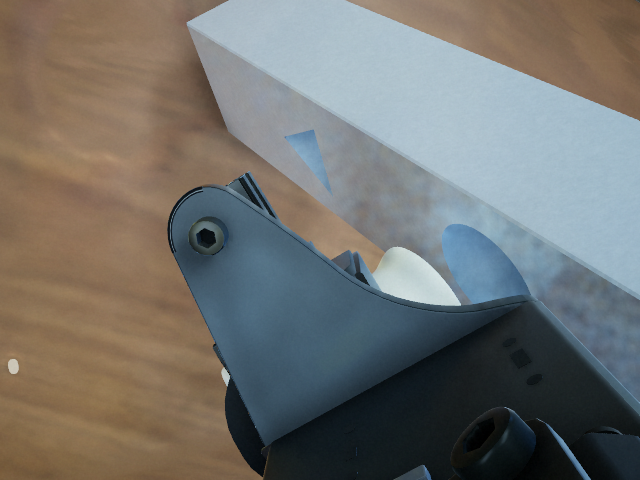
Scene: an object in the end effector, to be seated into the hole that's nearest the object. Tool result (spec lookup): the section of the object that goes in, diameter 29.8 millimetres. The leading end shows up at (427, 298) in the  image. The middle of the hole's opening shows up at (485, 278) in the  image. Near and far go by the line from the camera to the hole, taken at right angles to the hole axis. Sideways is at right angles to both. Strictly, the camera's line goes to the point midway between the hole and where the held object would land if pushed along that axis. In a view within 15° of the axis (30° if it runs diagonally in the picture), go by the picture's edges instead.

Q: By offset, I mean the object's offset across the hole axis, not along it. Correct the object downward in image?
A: Yes
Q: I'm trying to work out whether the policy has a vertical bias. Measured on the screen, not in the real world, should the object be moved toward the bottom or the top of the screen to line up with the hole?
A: Bottom
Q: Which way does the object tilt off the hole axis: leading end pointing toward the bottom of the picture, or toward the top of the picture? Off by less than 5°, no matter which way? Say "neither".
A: neither
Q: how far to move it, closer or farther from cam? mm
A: closer, 2.3 mm
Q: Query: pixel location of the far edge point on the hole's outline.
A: (464, 293)
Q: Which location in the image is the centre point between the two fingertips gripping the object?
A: (359, 343)
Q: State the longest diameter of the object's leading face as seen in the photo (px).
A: 126
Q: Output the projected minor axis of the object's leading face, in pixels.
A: 47
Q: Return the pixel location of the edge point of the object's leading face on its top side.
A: (389, 249)
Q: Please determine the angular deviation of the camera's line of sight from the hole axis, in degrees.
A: 64
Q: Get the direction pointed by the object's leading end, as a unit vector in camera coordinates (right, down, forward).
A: [0.79, -0.54, 0.30]
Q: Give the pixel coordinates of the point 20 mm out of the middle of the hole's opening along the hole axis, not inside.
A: (423, 325)
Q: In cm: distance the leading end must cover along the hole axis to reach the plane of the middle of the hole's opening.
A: 1.43 cm
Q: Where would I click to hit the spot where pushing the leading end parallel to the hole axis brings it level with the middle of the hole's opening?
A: (471, 266)
